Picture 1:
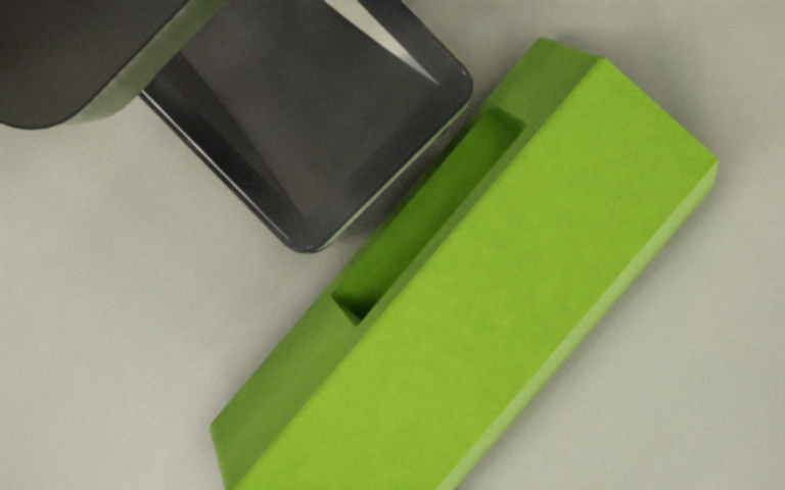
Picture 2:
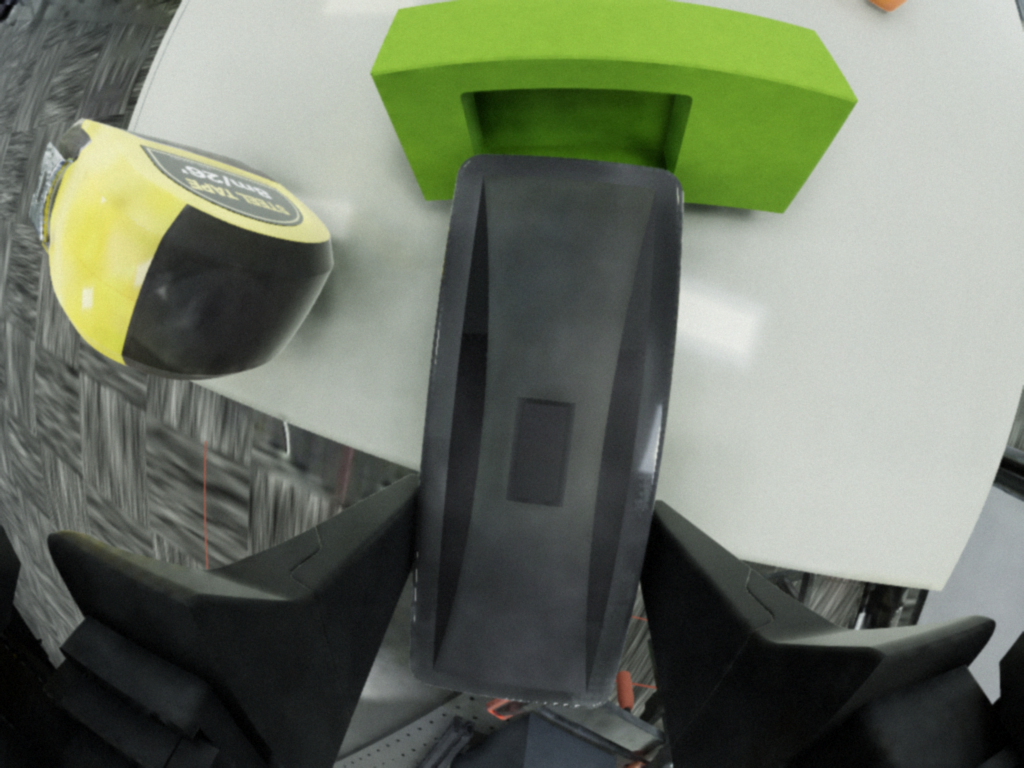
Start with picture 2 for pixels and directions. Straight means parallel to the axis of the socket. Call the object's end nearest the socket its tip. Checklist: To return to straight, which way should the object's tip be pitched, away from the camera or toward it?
The tip should be pitched 14° away from the camera.
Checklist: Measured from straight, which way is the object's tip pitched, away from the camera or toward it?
The tip is pitched 14° toward the camera.
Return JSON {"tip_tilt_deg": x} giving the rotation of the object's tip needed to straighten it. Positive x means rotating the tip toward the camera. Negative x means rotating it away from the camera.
{"tip_tilt_deg": -14}
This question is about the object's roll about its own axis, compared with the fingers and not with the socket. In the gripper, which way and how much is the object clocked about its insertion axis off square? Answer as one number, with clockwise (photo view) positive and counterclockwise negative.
-5°
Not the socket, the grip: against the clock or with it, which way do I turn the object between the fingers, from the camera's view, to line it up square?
with
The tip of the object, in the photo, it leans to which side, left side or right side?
right
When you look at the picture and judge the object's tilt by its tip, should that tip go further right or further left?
The tip should go further left.
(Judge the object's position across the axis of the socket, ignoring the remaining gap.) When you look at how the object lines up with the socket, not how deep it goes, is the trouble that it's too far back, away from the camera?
Yes
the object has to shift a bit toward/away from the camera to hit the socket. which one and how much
toward, 8.9 mm
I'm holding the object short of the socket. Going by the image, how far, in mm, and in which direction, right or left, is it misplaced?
1.5 mm, left
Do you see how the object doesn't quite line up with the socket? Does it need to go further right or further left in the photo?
It needs to go further right.
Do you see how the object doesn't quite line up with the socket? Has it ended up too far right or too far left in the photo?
It's ended up too far left.
